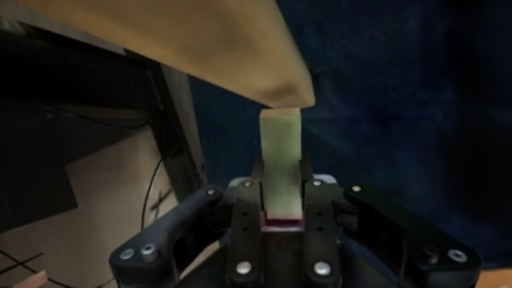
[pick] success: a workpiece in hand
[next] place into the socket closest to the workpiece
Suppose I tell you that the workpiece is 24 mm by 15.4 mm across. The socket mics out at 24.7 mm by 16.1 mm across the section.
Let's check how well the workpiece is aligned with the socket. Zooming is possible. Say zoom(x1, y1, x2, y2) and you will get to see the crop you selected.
zoom(190, 70, 360, 240)
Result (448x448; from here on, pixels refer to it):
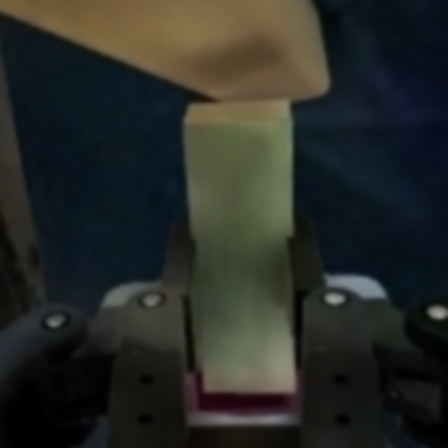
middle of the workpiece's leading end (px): (250, 375)
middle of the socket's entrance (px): (240, 388)
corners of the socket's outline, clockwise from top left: (195, 372), (282, 367), (290, 406), (195, 411)
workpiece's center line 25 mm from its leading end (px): (246, 297)
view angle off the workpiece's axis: 51°
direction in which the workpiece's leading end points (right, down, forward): [0.08, 0.91, 0.41]
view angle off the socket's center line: 50°
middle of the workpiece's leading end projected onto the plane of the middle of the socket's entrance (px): (250, 381)
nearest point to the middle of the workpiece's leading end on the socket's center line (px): (240, 382)
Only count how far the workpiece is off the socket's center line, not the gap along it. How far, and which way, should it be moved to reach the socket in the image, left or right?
2.8 mm left
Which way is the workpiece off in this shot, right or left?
It's off to the right.
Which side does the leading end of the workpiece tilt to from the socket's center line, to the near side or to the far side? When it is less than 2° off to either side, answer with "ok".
ok
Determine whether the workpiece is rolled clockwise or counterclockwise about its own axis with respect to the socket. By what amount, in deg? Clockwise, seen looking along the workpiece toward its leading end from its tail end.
5° clockwise
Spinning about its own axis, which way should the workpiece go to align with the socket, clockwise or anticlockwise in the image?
It should go anticlockwise.
